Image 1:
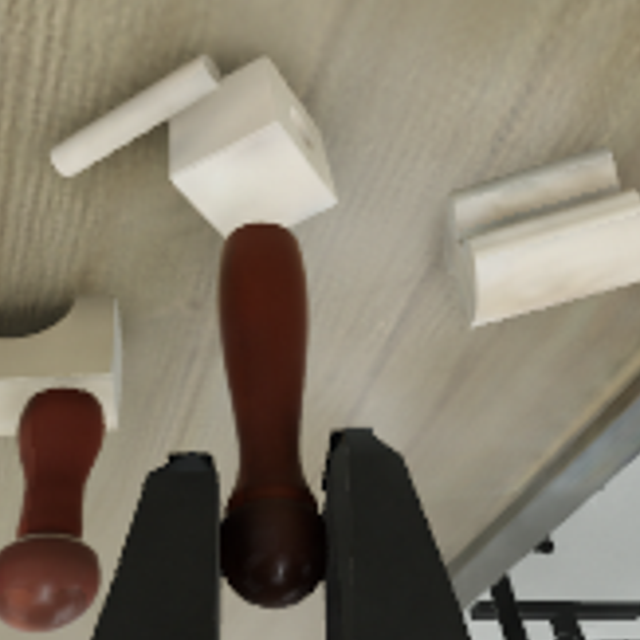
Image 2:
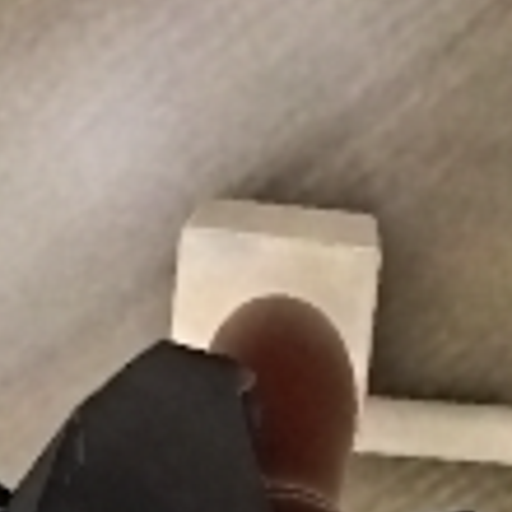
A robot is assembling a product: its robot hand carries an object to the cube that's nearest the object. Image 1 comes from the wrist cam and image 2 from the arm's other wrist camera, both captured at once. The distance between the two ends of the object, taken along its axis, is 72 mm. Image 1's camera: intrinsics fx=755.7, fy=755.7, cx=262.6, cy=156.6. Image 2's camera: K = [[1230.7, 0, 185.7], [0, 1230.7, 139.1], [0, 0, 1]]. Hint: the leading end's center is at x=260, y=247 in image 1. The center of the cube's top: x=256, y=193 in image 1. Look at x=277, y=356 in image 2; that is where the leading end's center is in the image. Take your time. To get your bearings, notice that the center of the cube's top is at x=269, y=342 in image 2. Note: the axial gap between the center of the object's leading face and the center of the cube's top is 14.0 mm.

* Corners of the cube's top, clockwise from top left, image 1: x=167, y=180, x=278, y=123, x=339, y=206, x=236, y=254
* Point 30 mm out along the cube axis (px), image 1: x=269, y=294
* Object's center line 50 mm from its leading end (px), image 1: x=269, y=465
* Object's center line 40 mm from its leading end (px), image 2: x=277, y=485
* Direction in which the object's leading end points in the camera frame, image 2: [0.07, -0.15, 0.99]
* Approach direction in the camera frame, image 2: [0.13, -0.13, 0.98]
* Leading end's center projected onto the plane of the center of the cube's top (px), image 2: x=283, y=326
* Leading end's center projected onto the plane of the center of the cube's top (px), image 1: x=255, y=203
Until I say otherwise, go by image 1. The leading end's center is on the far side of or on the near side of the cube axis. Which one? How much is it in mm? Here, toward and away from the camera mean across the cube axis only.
Far side, 3.1 mm
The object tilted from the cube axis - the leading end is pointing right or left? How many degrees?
Right, 3 degrees
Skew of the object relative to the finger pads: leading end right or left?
Left
